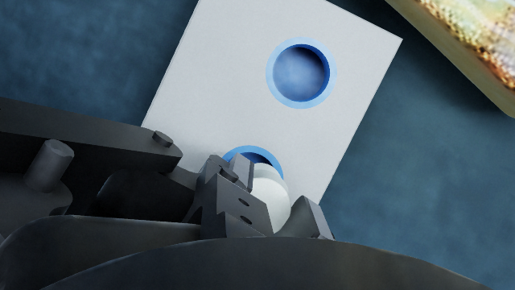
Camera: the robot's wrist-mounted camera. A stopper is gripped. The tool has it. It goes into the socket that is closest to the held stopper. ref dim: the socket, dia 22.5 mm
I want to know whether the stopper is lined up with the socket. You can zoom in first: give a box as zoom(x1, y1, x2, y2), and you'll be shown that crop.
zoom(200, 110, 360, 270)
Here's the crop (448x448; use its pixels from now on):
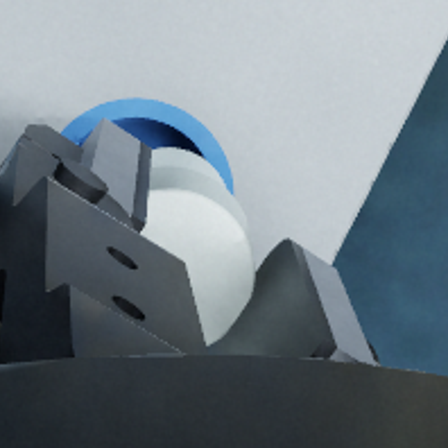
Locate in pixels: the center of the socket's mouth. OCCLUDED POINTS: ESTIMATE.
(135, 195)
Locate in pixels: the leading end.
(168, 205)
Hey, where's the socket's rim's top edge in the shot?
(135, 117)
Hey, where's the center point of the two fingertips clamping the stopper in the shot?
(168, 277)
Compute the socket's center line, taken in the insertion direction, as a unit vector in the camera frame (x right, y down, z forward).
[0.01, -0.12, 0.99]
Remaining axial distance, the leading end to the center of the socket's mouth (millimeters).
Hard to tell when looking along the axis: probably 2 to 24 mm. A side view would help.
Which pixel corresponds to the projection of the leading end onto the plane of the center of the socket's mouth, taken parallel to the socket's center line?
(168, 192)
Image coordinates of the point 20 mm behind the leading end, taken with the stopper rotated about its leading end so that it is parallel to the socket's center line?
(167, 236)
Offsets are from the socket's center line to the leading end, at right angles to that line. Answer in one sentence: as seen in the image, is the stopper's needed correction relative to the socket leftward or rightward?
Its needed correction is leftward.
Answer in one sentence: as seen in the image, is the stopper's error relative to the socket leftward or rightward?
Its error is rightward.
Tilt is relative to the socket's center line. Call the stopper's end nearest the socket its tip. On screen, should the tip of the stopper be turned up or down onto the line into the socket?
down
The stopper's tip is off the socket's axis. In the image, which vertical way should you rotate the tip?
Down
